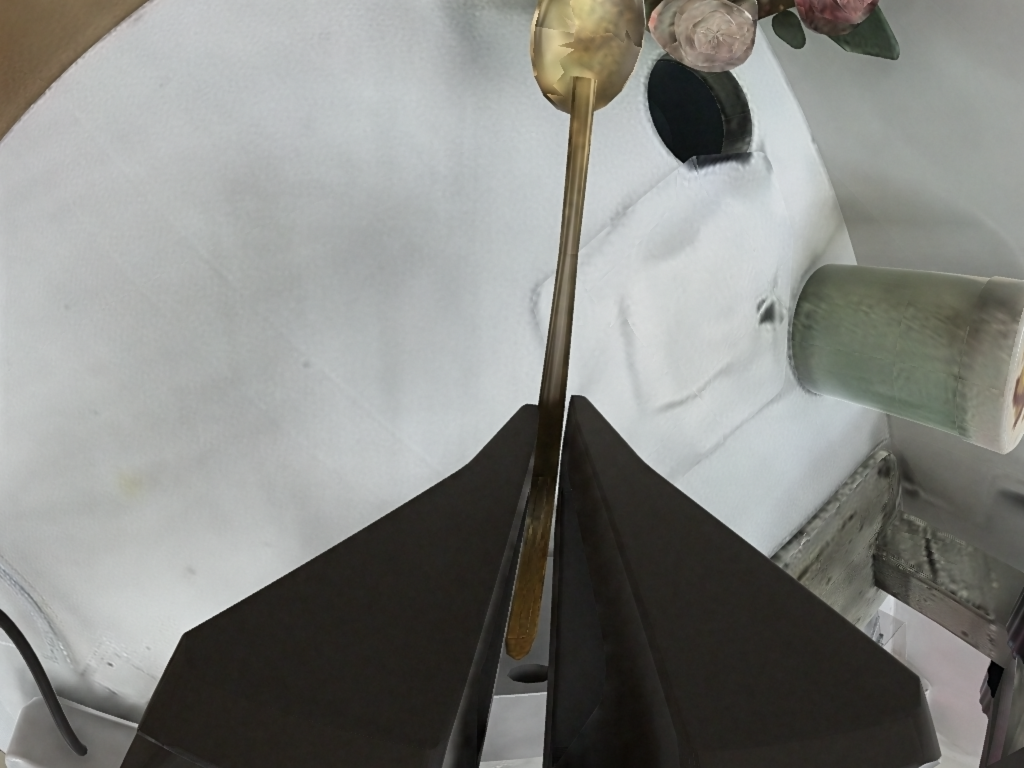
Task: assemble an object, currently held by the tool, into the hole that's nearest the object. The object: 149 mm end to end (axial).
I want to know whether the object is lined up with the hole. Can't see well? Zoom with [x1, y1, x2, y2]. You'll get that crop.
[450, 540, 640, 730]
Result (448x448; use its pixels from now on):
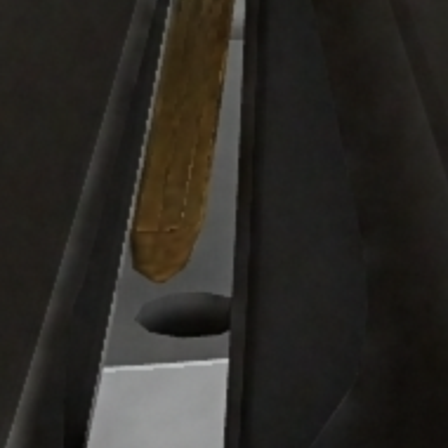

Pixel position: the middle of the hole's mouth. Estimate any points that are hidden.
[192, 314]

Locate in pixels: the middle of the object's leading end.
[158, 277]

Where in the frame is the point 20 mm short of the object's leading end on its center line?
[176, 158]

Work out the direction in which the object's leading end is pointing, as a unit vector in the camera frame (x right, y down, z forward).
[-0.08, 0.93, 0.35]

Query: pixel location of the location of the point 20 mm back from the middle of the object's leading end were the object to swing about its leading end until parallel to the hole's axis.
[182, 139]

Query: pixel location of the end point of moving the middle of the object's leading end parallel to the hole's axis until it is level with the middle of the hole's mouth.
[153, 309]

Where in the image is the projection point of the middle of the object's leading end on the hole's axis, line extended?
[199, 282]

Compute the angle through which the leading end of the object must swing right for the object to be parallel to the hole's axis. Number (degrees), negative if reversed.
0

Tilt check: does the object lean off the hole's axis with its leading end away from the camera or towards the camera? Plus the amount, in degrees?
9 degrees away

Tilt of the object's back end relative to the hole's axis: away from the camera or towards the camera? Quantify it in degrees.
9 degrees towards
